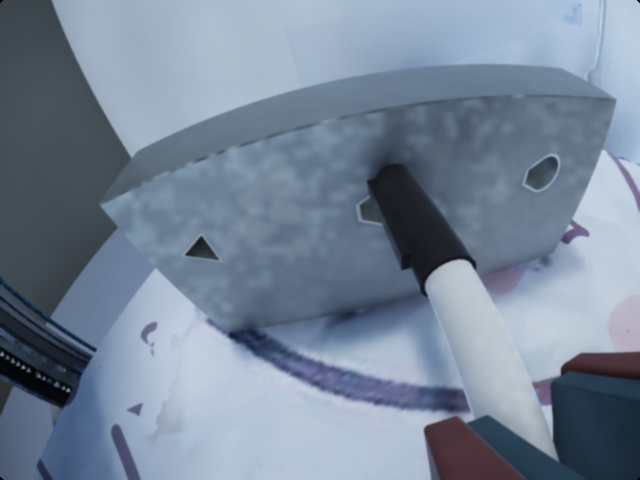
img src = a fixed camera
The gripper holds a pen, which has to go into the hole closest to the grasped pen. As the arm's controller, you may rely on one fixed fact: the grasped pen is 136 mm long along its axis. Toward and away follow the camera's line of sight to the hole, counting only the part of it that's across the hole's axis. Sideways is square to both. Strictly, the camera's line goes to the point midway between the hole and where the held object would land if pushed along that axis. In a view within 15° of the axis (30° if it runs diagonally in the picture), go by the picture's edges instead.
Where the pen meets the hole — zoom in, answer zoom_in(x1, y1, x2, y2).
zoom_in(250, 70, 580, 400)
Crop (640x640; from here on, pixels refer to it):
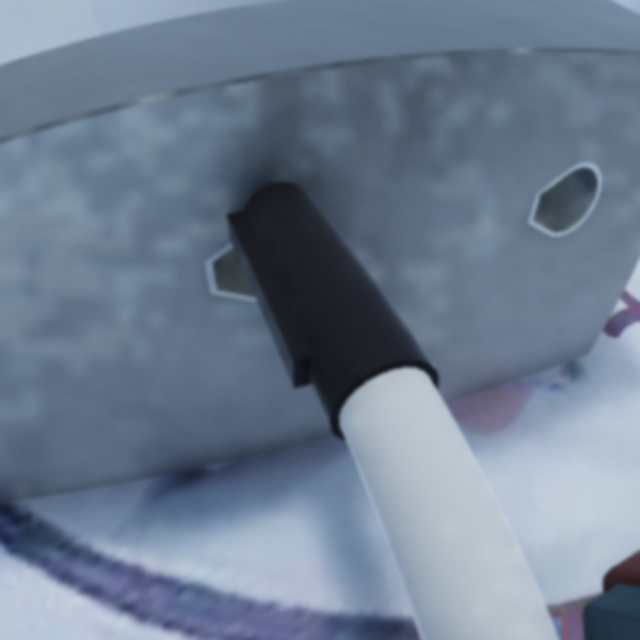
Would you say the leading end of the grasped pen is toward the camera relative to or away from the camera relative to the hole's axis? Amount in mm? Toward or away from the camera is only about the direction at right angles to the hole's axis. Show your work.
Leading end at [268, 213], hole at [268, 264]
Gap along the axis ≈ 1.9 mm
Pushed straight in, it lands at [264, 205]
Its miss has a component of 55.0 px toward the camera
Scale that way ≈ 5.22 px/mm
Offset = 55.0 / 5.22 = 10.5 mm
=> toward, 10.5 mm
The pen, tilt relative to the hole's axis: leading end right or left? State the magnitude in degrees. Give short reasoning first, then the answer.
Leading end at [268, 213]
50 mm back along its center line: [448, 568]
If it were straight, that would be at [422, 589]
The difference has a component of 27.9 px right
At about 12.79 px/mm, that's 27.9 / 12.79 = 2.2 mm
Its rear end leans asin(2.2 / 50) = 3° that way, so its leading end points left
=> left, 3°
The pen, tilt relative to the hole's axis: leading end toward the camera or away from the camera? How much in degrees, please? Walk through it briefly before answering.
If it were straight, the pen would be seen about 39° from end-on
It's seen about 35° from end-on
Its rear end leans 39 - 35 = 4° toward the camera, so its leading end points away from the camera
=> away, 4°
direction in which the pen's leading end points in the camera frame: [-0.10, -0.66, 0.75]
